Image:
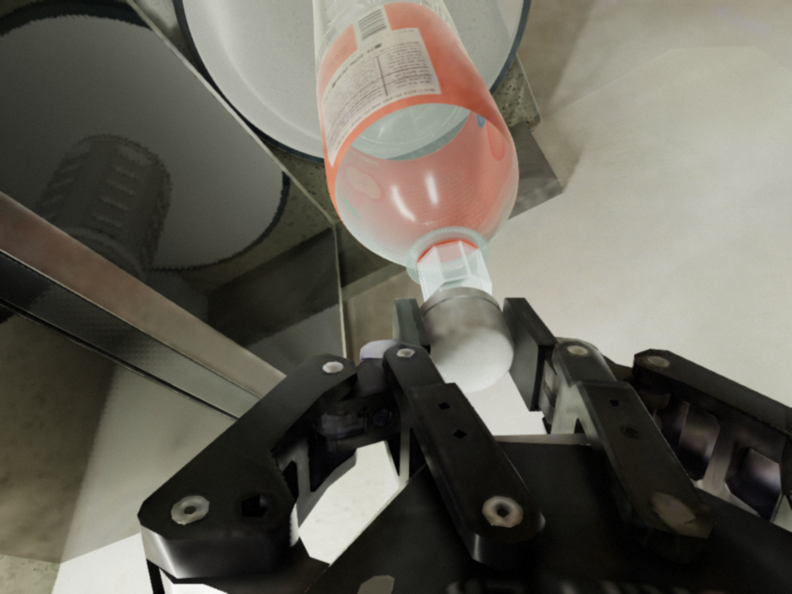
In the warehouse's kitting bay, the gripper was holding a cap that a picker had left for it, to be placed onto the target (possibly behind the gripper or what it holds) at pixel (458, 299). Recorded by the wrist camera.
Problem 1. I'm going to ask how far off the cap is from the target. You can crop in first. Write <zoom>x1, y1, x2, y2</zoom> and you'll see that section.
<zoom>390, 250, 560, 420</zoom>
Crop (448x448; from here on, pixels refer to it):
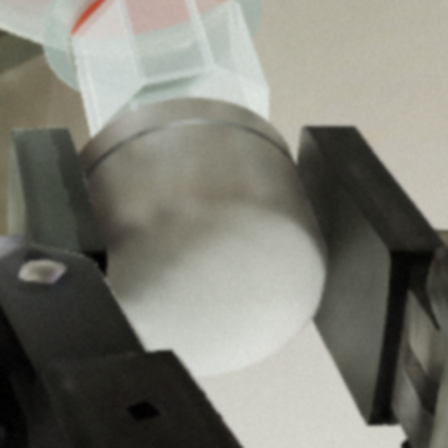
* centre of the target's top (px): [181, 131]
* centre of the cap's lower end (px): [179, 192]
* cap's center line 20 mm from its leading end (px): [207, 295]
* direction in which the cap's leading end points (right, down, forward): [-0.07, -0.58, 0.81]
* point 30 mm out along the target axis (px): [233, 316]
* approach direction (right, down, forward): [-0.13, -0.74, 0.66]
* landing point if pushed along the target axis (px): [165, 143]
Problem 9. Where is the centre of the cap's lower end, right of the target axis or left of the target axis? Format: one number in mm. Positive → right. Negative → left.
-2
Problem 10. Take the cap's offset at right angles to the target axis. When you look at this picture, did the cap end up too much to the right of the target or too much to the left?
left
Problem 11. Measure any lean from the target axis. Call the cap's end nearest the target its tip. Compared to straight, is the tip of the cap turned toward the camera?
No
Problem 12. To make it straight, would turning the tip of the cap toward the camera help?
Yes
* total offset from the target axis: 3 mm
